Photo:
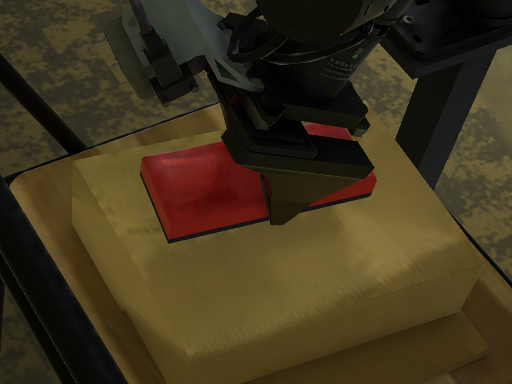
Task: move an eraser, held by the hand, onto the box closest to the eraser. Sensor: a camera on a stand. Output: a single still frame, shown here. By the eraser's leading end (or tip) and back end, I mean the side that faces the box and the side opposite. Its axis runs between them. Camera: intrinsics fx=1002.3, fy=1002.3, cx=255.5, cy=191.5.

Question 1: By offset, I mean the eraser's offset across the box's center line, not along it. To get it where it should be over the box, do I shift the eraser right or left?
right
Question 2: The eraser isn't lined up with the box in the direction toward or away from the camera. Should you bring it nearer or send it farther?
Farther
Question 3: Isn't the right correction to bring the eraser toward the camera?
No
